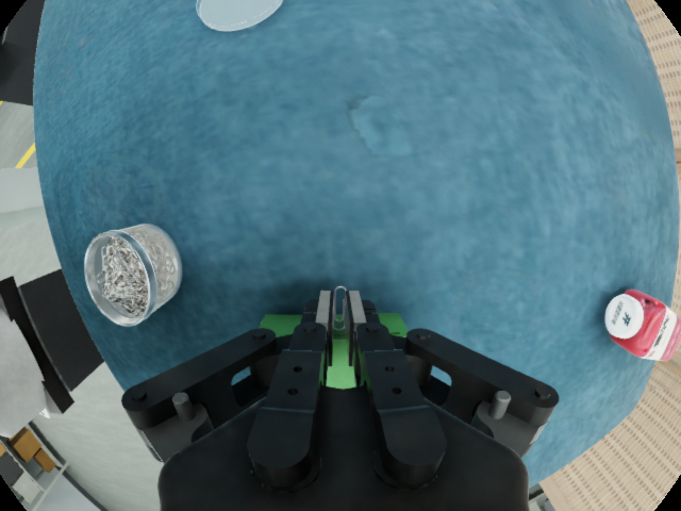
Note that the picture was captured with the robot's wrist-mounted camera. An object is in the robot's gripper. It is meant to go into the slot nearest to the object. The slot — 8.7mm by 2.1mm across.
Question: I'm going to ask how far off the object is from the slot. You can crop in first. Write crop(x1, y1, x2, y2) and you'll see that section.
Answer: crop(300, 250, 410, 360)
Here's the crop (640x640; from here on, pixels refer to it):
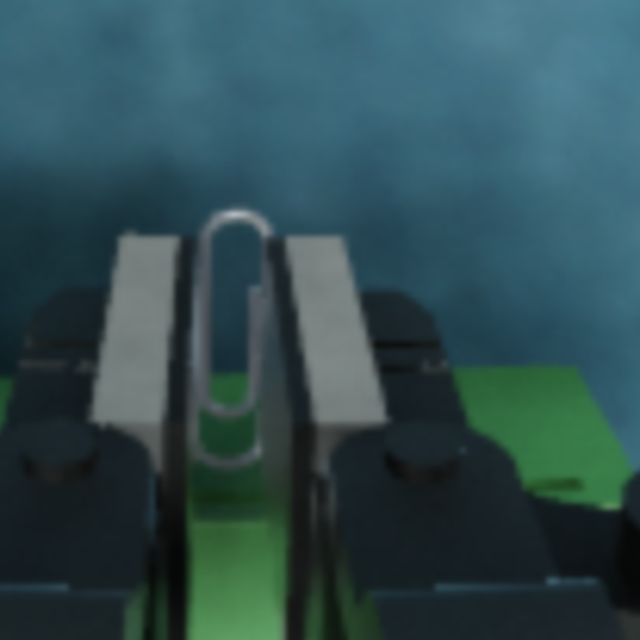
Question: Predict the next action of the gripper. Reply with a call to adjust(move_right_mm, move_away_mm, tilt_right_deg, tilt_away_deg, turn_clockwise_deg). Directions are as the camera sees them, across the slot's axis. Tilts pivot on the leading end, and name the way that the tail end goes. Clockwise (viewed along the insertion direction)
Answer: adjust(0.9, -5.0, -1, 11, -1)
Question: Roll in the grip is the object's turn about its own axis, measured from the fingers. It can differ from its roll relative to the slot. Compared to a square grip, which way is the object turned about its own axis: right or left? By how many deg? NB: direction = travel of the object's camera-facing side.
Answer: Can't tell exactly from this view: somewhere between 15° left and 22° right. I'd look again from closer, or from another side.
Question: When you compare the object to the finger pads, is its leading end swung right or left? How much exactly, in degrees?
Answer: 0°
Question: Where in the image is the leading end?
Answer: (227, 467)
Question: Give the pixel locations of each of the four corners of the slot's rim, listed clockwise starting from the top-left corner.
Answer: (190, 493), (283, 491), (284, 502), (191, 504)
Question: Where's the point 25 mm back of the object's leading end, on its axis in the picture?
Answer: (231, 248)
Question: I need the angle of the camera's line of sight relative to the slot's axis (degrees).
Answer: 60°
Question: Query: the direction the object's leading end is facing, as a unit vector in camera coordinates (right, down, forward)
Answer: [-0.02, 0.91, 0.41]
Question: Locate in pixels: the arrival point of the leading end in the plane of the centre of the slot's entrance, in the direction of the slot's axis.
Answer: (227, 472)
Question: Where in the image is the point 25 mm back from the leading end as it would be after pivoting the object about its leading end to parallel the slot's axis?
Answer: (227, 224)
